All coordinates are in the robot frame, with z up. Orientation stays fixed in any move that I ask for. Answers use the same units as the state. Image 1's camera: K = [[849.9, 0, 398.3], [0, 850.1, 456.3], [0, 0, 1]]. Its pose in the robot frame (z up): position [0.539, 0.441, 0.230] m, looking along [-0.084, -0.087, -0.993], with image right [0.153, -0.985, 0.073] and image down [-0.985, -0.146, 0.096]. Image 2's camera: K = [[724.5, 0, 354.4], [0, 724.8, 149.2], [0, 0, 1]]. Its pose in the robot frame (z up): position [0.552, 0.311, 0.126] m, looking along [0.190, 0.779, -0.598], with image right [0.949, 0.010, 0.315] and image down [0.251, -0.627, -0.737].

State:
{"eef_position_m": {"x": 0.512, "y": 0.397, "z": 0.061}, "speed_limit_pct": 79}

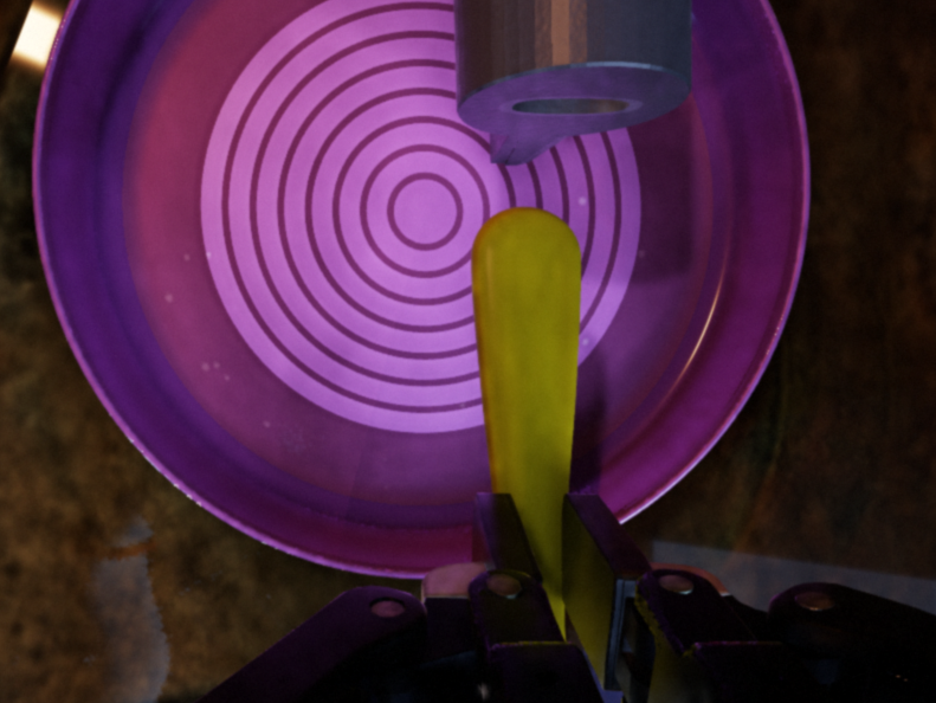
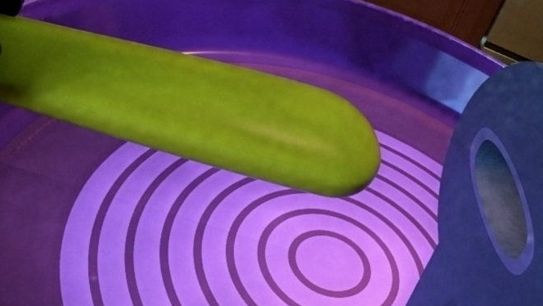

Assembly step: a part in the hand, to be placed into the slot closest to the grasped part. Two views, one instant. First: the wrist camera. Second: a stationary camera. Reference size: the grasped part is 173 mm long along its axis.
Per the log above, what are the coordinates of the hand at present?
{"x": 0.512, "y": 0.397, "z": 0.061}
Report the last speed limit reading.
79%
